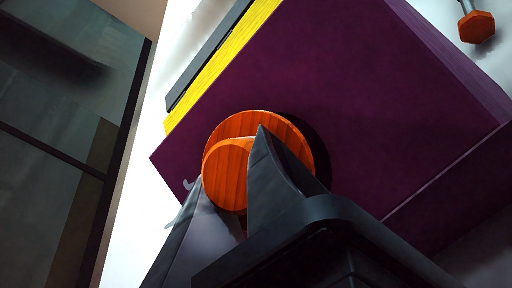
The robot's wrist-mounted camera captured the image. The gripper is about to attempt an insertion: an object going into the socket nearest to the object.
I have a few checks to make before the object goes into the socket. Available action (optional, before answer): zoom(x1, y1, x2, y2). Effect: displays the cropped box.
zoom(160, 58, 390, 288)
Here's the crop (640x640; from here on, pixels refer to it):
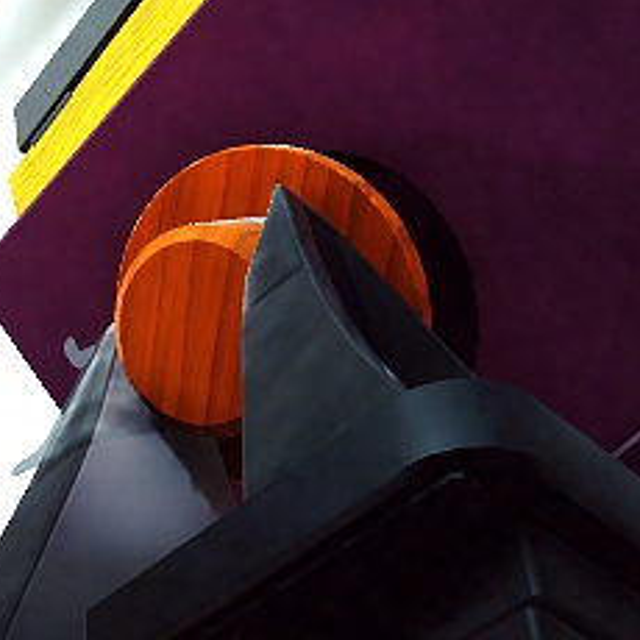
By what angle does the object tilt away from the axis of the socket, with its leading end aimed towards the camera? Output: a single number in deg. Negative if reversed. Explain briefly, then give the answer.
Leading end at [273, 315]
10 mm back along its center line: [227, 325]
If it were straight, that would be at [222, 328]
The difference has a component of 5.6 px closer to the camera
At about 8.31 px/mm, that's 5.6 / 8.31 = 0.7 mm
Its tail end leans asin(0.7 / 10) = 4° that way, so its leading end points farther from the camera
Answer: -4
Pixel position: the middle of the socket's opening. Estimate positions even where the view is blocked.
[324, 315]
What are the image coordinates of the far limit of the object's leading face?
[135, 353]
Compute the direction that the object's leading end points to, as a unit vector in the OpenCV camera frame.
[0.46, -0.06, 0.89]
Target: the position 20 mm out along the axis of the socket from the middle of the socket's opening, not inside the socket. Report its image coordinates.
[229, 342]
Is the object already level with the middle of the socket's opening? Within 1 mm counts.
no
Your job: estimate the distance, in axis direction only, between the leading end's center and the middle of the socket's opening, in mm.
10.1 mm
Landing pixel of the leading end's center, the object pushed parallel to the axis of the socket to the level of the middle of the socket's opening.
[319, 302]
